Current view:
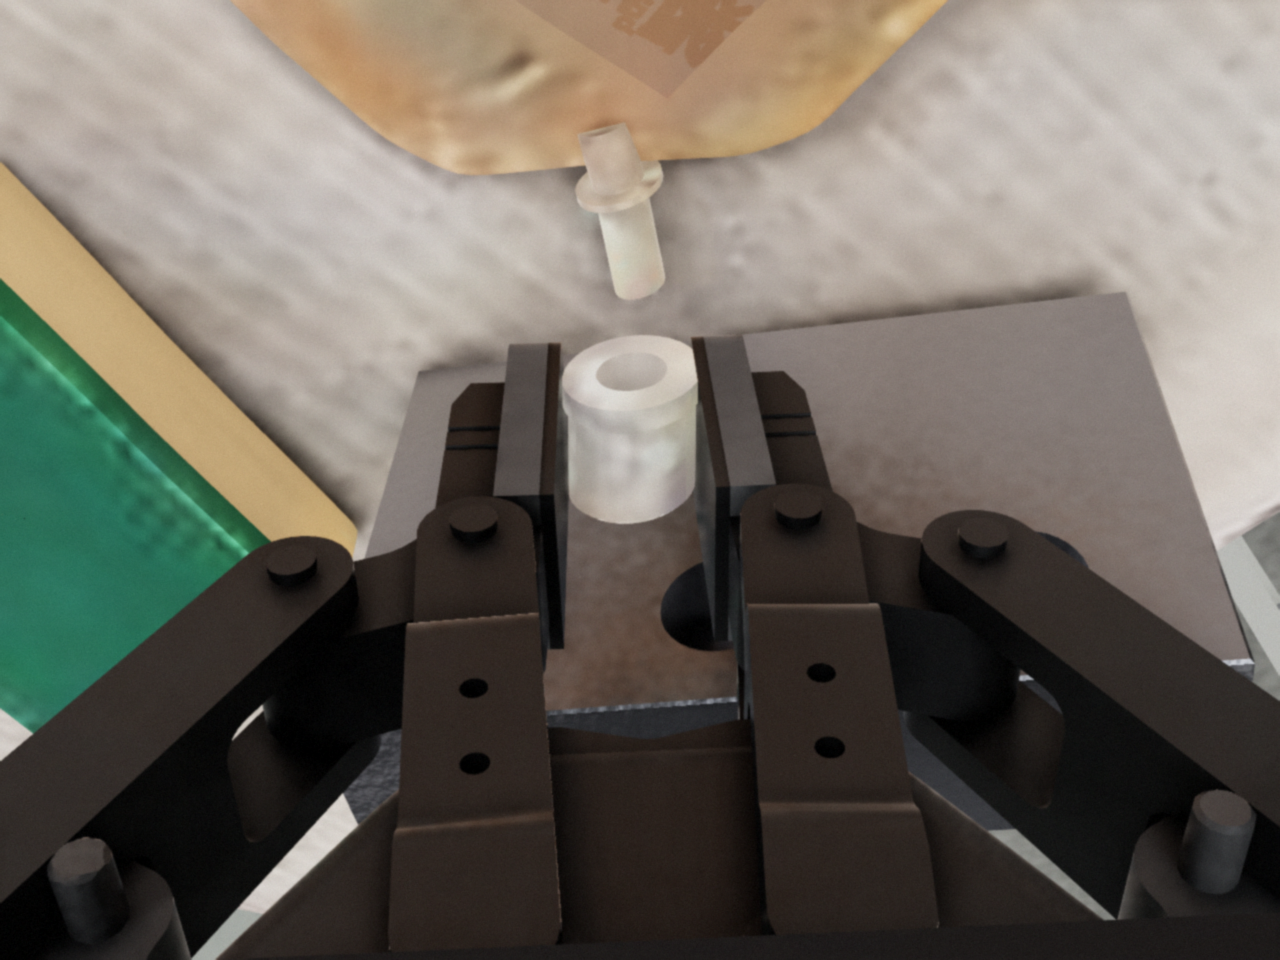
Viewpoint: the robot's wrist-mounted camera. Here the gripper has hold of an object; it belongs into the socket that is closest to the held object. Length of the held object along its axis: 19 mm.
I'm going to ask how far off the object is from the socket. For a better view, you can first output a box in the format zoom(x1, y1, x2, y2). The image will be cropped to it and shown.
zoom(390, 270, 950, 830)
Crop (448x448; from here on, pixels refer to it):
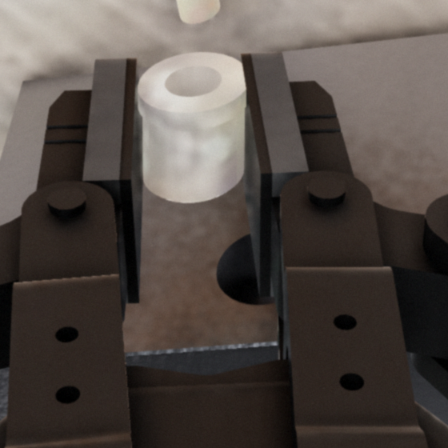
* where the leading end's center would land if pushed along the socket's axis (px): (216, 284)
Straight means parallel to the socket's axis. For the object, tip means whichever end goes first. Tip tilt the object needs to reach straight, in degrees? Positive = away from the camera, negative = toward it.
+5°
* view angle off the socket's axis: 46 degrees
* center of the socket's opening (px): (266, 265)
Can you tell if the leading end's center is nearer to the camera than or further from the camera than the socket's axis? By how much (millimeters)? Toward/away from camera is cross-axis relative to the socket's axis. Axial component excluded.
nearer, 2.0 mm
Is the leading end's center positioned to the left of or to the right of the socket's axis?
left
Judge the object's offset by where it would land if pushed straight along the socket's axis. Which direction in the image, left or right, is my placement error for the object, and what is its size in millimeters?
Left, 9.2 mm
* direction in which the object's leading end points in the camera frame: [-0.01, 0.83, 0.55]
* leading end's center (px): (191, 179)
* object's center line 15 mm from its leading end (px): (192, 99)
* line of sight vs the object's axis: 56 degrees
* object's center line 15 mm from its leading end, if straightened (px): (173, 106)
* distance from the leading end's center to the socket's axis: 9.5 mm
